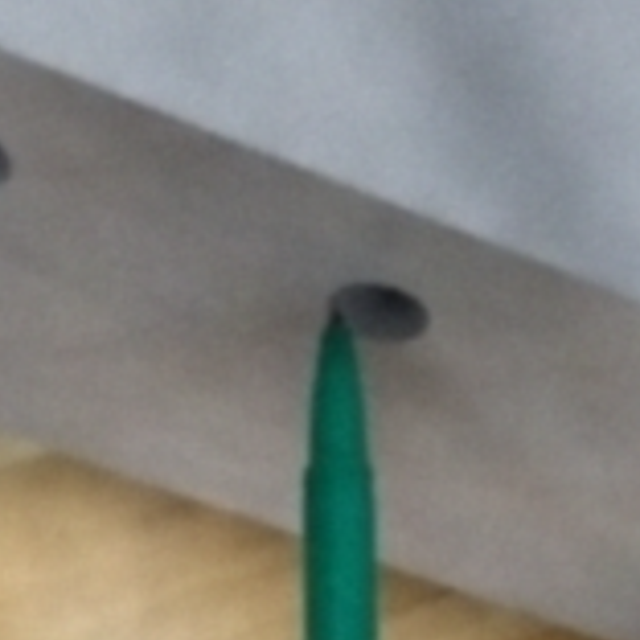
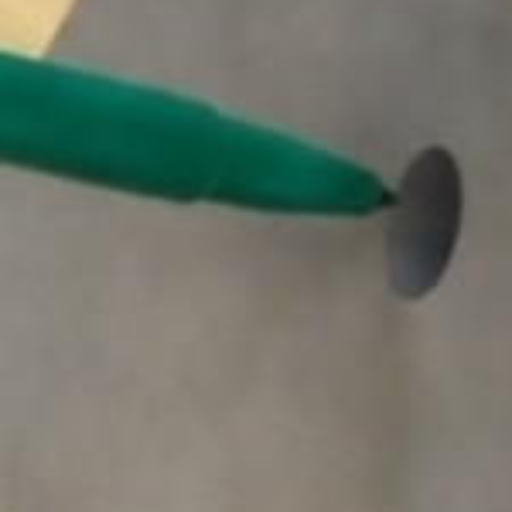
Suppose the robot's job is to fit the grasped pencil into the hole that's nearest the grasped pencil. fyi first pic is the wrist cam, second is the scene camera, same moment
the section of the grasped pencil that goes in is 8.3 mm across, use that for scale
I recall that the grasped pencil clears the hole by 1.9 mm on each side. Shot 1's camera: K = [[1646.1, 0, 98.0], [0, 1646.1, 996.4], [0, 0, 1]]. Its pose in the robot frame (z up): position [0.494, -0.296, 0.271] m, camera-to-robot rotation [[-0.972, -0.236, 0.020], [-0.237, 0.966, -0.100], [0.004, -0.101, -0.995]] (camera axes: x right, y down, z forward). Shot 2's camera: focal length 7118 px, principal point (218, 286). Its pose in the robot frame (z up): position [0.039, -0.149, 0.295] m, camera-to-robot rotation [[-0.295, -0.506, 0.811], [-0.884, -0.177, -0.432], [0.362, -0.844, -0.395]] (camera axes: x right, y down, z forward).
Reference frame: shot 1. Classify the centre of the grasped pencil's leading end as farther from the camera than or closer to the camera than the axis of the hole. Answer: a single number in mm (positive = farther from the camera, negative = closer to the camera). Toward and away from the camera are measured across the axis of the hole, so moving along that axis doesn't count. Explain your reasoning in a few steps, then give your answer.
Shot 1: leading end at (336, 309), hole at (377, 313)
Shot 2: leading end at (397, 201), hole at (423, 224)
Let g be the gap along the axis, d the offset away from shot 1's camera, and s the offset to the right in shot 1
s ≈ -4.9 mm
In shot 1 it looks 0.4 mm out along the axis: 0.87 g + 0.49 d + 0.01 s = 0.4
In shot 2 it looks -1.3 mm across the axis (down is positive): 0.92 d + 0.39 s = -1.3
Solving: g = 0.1 mm, d = 0.7 mm
=> 0.7
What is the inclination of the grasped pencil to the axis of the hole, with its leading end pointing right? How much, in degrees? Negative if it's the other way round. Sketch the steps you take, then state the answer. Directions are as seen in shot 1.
Leading end at (336, 309)
30 mm back along its center line: (339, 540)
If it were straight, that would be at (278, 547)
The difference has a component of 57.4 px right
At about 8.69 px/mm, that's 57.4 / 8.69 = 6.6 mm
Its rear end leans asin(6.6 / 30) = 13° that way, so its leading end points left
=> -13
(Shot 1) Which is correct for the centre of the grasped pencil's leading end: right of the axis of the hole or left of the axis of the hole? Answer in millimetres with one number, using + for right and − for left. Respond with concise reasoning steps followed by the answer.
Leading end at (336, 309), hole at (377, 313)
Gap along the axis ≈ 0.2 mm
Pushed straight in, it lands at (336, 307)
Its miss has a component of 41.5 px left
Scale that way ≈ 8.49 px/mm
Offset = 41.5 / 8.49 = 4.9 mm
=> -4.9
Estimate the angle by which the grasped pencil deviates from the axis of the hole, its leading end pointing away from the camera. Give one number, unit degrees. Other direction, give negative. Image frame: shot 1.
7
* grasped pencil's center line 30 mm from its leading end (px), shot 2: (106, 132)
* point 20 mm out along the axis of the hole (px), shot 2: (194, 176)
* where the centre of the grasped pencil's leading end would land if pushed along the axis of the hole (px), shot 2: (399, 202)
